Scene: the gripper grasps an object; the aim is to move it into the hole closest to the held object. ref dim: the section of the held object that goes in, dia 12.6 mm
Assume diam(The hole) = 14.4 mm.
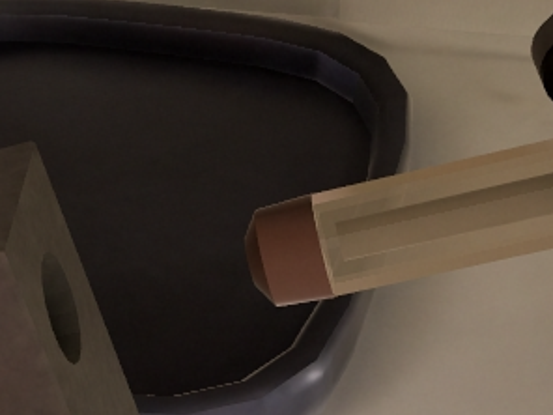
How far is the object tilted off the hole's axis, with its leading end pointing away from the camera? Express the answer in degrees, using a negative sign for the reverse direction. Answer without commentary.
-1.5
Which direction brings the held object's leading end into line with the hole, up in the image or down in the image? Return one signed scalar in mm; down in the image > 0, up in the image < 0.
-0.2
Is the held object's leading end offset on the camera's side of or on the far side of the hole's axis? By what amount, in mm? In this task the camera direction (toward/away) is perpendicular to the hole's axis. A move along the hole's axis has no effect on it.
Camera's side, 3.2 mm
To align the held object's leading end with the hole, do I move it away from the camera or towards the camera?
Away
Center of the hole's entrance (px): (61, 307)
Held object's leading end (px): (250, 261)
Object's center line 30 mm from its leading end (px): (498, 205)
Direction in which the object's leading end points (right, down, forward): [-0.96, 0.22, 0.17]
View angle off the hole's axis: 75.5 degrees
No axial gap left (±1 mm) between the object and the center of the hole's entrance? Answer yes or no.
No
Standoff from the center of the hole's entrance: 25.0 mm
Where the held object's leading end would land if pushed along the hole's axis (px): (55, 310)
